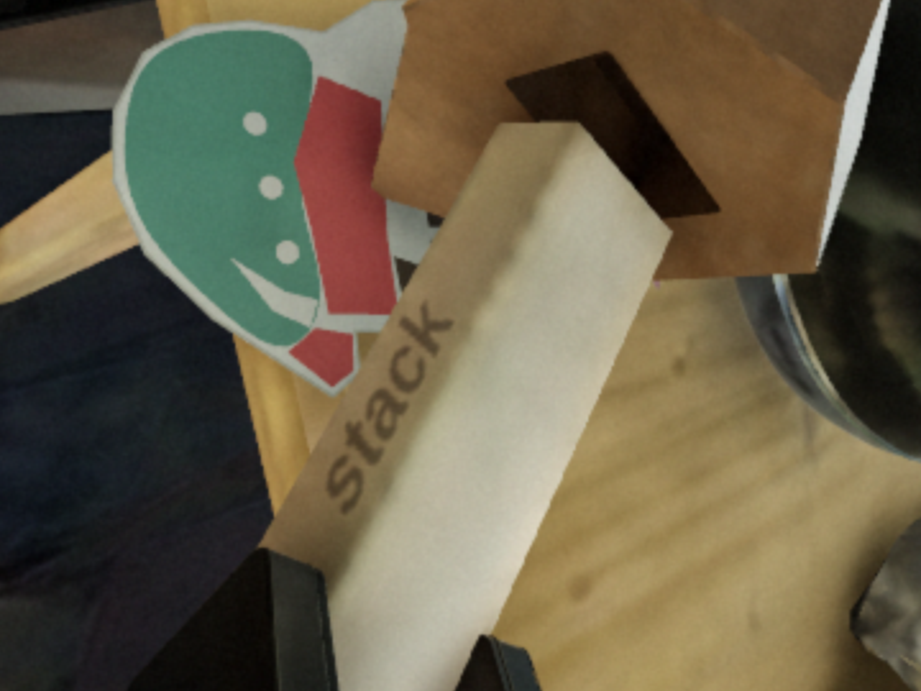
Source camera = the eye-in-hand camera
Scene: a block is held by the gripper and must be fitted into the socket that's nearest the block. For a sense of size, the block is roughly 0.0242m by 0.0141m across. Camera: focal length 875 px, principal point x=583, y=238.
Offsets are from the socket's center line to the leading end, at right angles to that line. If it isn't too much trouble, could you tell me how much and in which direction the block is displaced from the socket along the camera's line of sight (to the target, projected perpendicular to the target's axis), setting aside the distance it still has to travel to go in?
2 mm away from the camera
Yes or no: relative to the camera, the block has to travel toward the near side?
Yes
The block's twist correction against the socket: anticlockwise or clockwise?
The twist correction is anticlockwise.
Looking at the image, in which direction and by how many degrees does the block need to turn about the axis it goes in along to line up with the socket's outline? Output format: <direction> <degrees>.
counterclockwise 6
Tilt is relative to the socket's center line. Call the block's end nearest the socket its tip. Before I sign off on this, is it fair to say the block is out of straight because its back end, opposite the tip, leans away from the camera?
Yes
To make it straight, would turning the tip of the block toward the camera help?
No
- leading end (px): x=589, y=178
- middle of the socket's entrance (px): x=613, y=147
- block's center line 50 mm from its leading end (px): x=402, y=545
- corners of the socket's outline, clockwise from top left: x=502, y=80, x=608, y=49, x=723, y=212, x=617, y=223
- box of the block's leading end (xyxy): [498, 119, 674, 232]
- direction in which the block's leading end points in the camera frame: [0.42, -0.84, 0.36]
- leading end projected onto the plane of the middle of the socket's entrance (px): x=603, y=151
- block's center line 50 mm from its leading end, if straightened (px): x=395, y=534
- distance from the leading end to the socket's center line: 2 mm
